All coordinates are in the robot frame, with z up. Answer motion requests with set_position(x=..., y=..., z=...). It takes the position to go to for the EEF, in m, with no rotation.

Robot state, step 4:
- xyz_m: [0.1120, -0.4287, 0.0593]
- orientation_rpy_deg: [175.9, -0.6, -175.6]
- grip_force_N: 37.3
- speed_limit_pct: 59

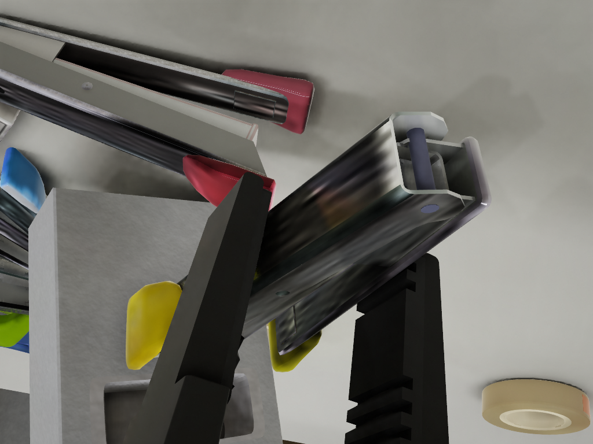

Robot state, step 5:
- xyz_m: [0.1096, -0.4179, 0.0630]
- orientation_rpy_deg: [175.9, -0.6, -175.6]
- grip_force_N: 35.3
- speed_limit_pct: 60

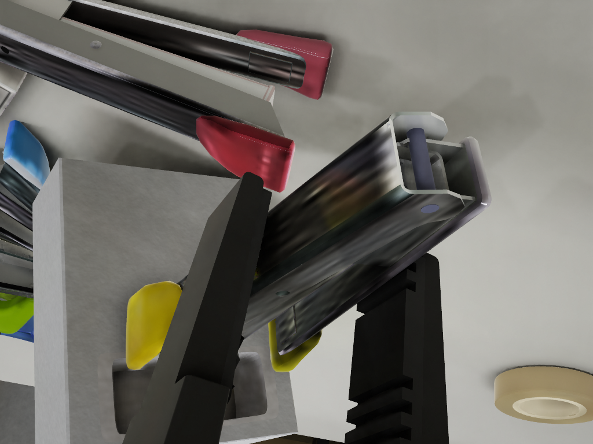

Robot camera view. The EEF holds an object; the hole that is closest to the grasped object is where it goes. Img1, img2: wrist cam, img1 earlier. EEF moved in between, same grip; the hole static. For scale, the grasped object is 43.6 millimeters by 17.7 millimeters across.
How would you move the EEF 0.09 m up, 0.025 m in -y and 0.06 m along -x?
set_position(x=0.0496, y=-0.4429, z=0.1530)
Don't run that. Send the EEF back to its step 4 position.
set_position(x=0.1120, y=-0.4287, z=0.0593)
